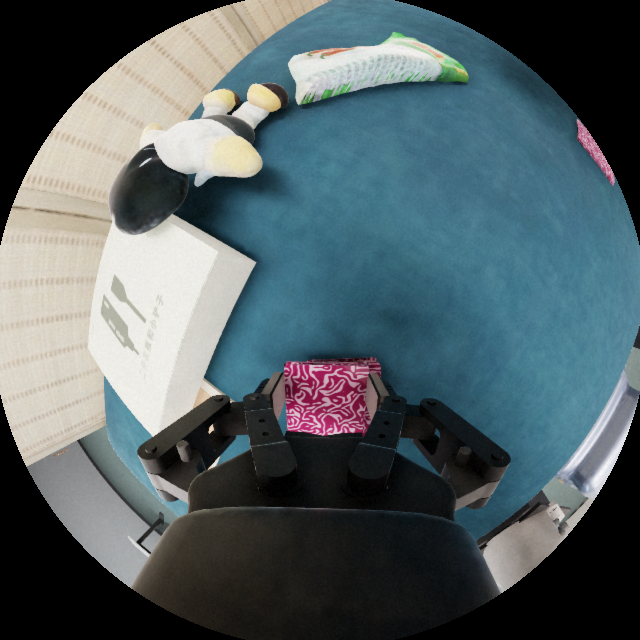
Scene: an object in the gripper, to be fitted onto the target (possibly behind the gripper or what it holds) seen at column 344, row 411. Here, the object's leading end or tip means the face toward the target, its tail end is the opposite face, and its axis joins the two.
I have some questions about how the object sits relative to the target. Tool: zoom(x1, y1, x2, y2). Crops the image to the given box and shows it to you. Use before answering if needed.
zoom(220, 310, 400, 490)
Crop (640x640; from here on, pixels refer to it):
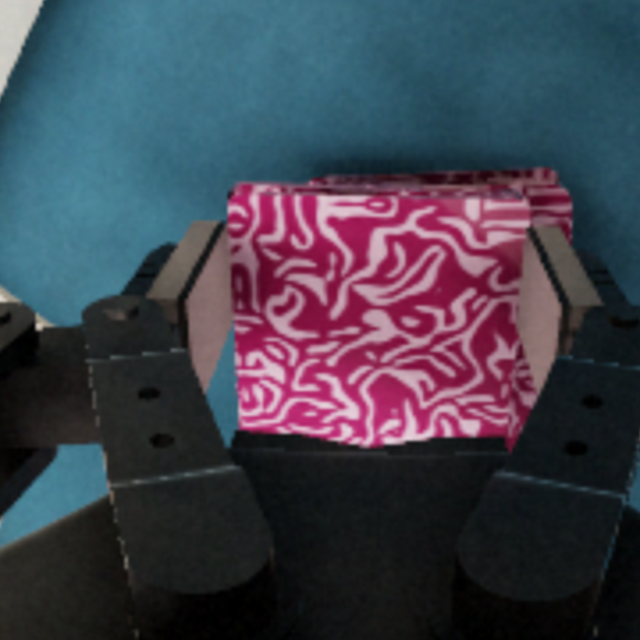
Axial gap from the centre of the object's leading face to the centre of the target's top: 18.6 mm
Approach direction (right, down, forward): [0.20, -0.14, 0.97]
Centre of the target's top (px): (443, 361)
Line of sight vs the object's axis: 36°
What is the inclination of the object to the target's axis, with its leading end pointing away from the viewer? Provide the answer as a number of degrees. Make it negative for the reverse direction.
-1
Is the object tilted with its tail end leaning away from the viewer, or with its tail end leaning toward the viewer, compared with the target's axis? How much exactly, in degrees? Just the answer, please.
Away, 1°
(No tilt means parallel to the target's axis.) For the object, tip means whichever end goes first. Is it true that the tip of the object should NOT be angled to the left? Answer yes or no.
yes
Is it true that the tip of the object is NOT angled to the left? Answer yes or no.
no
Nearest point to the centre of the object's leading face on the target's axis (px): (434, 405)
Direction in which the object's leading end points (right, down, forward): [0.04, -0.20, 0.98]
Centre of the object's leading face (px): (371, 372)
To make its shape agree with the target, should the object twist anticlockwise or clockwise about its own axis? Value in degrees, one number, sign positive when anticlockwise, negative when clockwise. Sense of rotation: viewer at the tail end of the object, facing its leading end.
5
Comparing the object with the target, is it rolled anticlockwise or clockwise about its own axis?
Clockwise
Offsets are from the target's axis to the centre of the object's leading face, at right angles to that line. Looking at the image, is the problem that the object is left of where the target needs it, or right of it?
It's left of it.
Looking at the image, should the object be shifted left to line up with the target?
No
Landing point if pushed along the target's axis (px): (386, 331)
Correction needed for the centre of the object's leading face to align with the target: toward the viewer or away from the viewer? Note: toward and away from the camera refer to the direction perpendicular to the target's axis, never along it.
Away
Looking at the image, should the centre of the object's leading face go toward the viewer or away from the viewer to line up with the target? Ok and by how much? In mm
Away, 4.1 mm
